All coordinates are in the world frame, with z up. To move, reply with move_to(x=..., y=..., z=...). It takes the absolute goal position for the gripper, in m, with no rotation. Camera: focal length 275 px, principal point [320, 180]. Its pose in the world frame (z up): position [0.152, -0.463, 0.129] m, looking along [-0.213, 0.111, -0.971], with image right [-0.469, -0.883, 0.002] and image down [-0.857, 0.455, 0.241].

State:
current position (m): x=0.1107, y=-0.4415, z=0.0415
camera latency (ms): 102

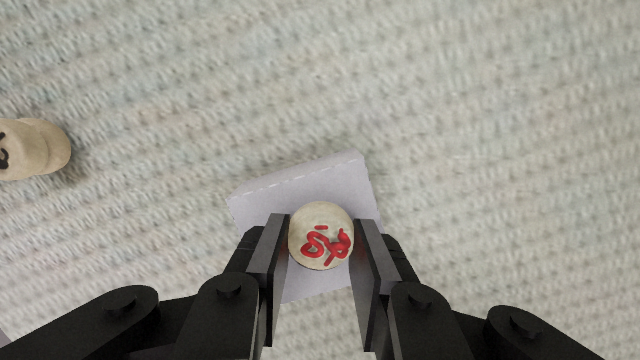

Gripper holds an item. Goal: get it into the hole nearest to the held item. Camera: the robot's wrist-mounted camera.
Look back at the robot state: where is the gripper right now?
x=0.1107, y=-0.4415, z=0.0415
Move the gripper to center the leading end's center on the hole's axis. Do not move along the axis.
move_to(x=0.1056, y=-0.4383, z=0.0415)
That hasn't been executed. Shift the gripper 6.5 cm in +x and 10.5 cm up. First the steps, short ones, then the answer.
Now at x=0.1107, y=-0.4415, z=0.0415
Move by x=0.0650, y=0.0000, z=0.1050
x: 0.1107 + 0.0650 = 0.1757
y: -0.4415 + 0.0000 = -0.4415
z: 0.0415 + 0.1050 = 0.1465
Answer: move_to(x=0.1757, y=-0.4415, z=0.1465)
